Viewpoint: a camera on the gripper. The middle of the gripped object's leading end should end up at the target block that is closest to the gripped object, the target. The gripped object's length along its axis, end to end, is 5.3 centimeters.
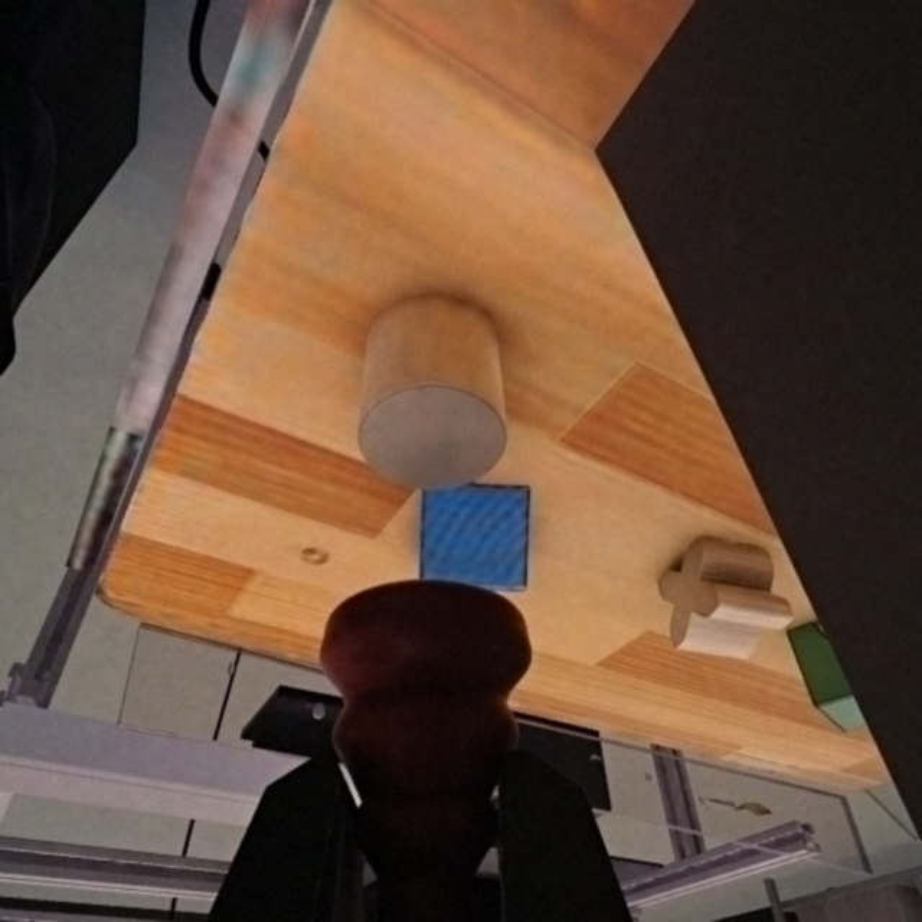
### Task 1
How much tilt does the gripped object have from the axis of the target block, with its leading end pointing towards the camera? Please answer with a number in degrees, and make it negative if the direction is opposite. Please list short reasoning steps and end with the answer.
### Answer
If it were straight, the gripped object would be seen about 59° from end-on
It's seen about 68° from end-on
Its rear end leans 68 - 59 = 9° farther from the camera, so its leading end points closer to the camera
=> 9
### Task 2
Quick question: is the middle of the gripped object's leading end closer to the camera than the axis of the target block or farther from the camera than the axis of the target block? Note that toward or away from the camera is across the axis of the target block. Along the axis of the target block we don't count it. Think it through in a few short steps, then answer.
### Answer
Leading end at (426, 611), target block at (432, 443)
Gap along the axis ≈ 32.2 mm
Pushed straight on, it lands at (427, 468)
Its miss has a component of 25.1 px farther from the camera
Scale that way ≈ 3.58 px/mm
Offset = 25.1 / 3.58 = 7.0 mm
=> farther
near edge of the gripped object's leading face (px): (426, 571)
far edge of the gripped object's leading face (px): (426, 643)
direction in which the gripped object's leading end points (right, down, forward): [-0.03, -0.82, 0.57]
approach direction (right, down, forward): [-0.03, -0.73, 0.69]
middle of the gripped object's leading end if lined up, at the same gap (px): (432, 587)
